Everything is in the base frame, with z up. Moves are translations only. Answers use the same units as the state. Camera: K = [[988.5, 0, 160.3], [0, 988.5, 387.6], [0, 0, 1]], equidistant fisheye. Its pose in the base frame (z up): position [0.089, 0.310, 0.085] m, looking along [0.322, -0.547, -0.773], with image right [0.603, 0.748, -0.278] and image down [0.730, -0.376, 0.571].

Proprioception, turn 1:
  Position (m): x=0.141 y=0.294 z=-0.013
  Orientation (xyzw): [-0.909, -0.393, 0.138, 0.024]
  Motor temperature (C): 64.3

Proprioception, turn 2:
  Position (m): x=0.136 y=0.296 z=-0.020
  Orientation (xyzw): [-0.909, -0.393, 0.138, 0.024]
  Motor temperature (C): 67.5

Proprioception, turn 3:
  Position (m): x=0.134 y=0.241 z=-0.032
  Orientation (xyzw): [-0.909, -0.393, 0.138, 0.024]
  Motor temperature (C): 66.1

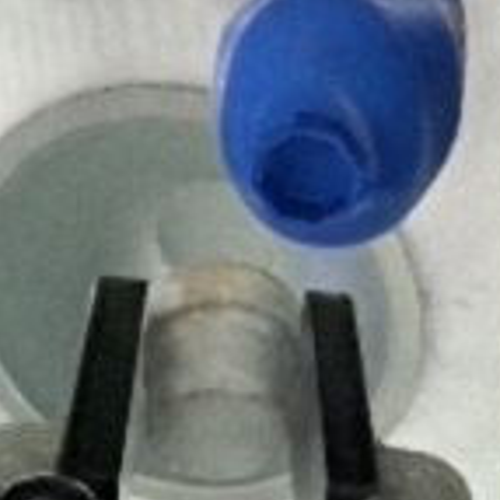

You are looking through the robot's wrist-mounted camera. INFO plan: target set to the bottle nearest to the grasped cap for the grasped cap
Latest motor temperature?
66.1 C
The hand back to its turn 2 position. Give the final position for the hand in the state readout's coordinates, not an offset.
x=0.136 y=0.296 z=-0.020
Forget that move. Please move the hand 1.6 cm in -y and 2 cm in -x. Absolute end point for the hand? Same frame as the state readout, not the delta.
x=0.114 y=0.225 z=-0.032
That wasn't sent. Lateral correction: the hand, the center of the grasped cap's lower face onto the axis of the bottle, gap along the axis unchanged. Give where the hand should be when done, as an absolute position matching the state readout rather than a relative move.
x=0.131 y=0.253 z=-0.032
